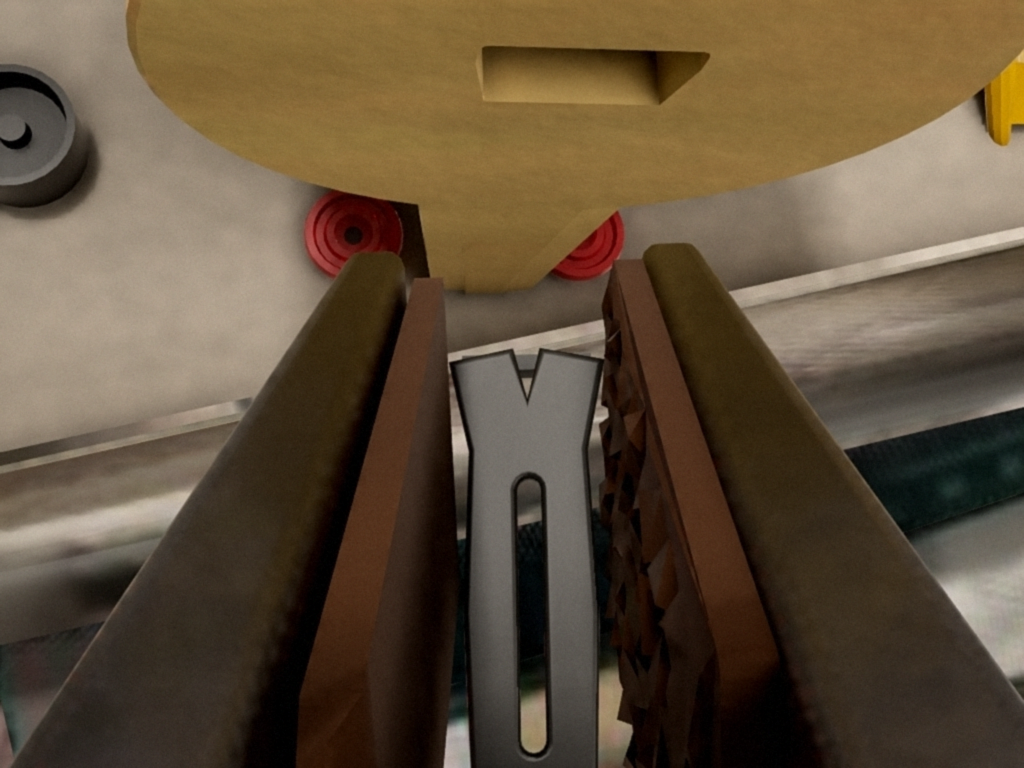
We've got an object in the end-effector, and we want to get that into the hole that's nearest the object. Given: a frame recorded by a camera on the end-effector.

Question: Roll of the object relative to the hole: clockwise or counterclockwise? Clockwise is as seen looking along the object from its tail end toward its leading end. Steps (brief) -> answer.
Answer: Across its leading end, its midline runs from x=449, y=355 to x=603, y=352
Matched to the hole, that would run from x=450, y=352 to x=601, y=355
So it's rolled about 9° counterclockwise
=> counterclockwise
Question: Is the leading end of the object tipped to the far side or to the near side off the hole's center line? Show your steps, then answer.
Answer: Leading end at x=526, y=353
30 mm back along its center line: x=534, y=753
If it were straight, that would be at x=542, y=750
The difference has a component of 3.4 px to the near side
At about 1.93 px/mm, that's 3.4 / 1.93 = 1.8 mm
Its tail end leans asin(1.8 / 30) = 3° that way, so its leading end points to the far side
=> far side
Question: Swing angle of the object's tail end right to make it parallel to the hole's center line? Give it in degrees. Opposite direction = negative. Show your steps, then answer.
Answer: Leading end at x=526, y=353
30 mm back along its center line: x=534, y=753
If it were straight, that would be at x=542, y=750
The difference has a component of 7.3 px left
At about 13.61 px/mm, that's 7.3 / 13.61 = 0.5 mm
Its tail end leans asin(0.5 / 30) = 1° that way, so its leading end points right
=> 1
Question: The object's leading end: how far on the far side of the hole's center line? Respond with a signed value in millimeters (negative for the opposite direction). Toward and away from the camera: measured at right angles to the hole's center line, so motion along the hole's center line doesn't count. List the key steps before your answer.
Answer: Leading end at x=526, y=353, hole at x=584, y=77
Gap along the axis ≈ 21.6 mm
Pushed straight in, it lands at x=516, y=92
Its miss has a component of 11.6 px to the far side
Scale that way ≈ 5.13 px/mm
Offset = 11.6 / 5.13 = 2.3 mm
=> 2.3
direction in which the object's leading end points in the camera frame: [-0.02, -0.97, 0.22]
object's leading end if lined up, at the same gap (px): x=598, y=344
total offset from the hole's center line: 6.0 mm
